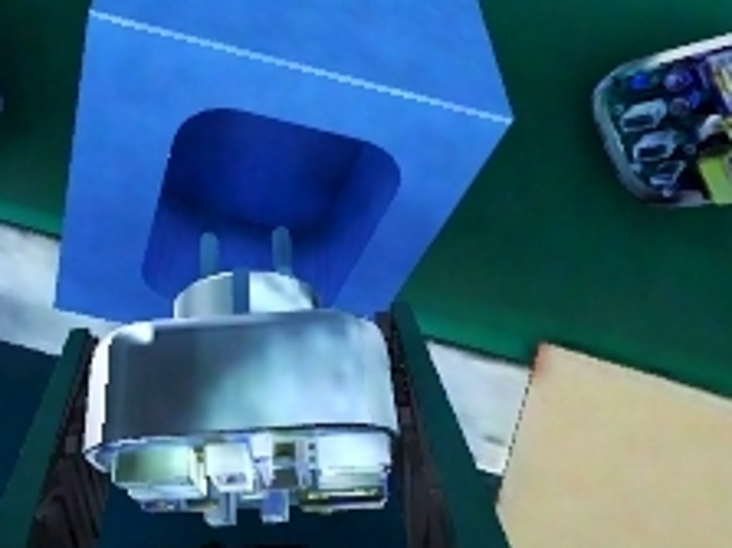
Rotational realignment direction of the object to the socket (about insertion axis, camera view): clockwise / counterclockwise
clockwise
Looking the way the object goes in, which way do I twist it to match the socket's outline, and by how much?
Clockwise, 19°
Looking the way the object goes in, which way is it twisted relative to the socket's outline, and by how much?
Counterclockwise, 19°
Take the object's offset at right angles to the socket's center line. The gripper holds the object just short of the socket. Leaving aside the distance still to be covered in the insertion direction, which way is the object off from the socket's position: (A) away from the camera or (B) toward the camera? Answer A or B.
B
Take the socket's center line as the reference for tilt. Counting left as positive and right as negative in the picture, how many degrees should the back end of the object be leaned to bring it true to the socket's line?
8°
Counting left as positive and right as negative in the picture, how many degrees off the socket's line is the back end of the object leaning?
-8°
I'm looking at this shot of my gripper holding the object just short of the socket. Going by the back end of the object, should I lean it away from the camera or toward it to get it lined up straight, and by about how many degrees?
Toward the camera, 12°
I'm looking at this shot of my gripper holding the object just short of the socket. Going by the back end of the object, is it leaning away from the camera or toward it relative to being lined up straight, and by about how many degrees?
Away from the camera, 12°
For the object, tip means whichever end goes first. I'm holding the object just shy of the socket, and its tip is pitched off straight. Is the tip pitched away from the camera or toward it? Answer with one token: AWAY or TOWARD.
TOWARD
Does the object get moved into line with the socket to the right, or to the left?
right
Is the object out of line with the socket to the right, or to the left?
left
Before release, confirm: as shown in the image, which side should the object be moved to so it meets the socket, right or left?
Right
